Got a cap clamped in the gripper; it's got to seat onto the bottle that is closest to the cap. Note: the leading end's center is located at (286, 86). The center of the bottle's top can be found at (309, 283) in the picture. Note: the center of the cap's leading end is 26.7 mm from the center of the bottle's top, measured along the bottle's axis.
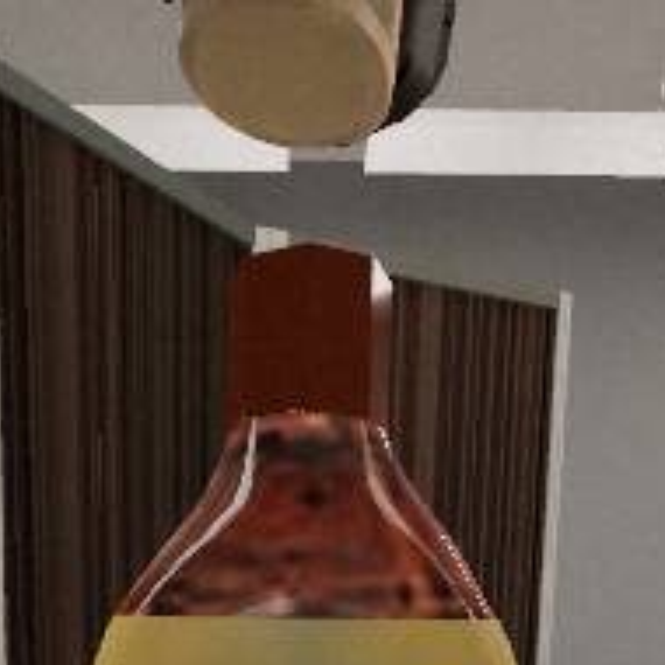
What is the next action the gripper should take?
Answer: Swing the cap's tail end 7° to the left, pivoting on its leading end. Shift the cap 4.0 mm to the right. Then slide it straight on.
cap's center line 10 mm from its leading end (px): (295, 10)
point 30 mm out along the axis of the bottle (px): (314, 59)
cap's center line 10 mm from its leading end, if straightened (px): (287, 9)
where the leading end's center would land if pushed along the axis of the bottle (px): (282, 284)
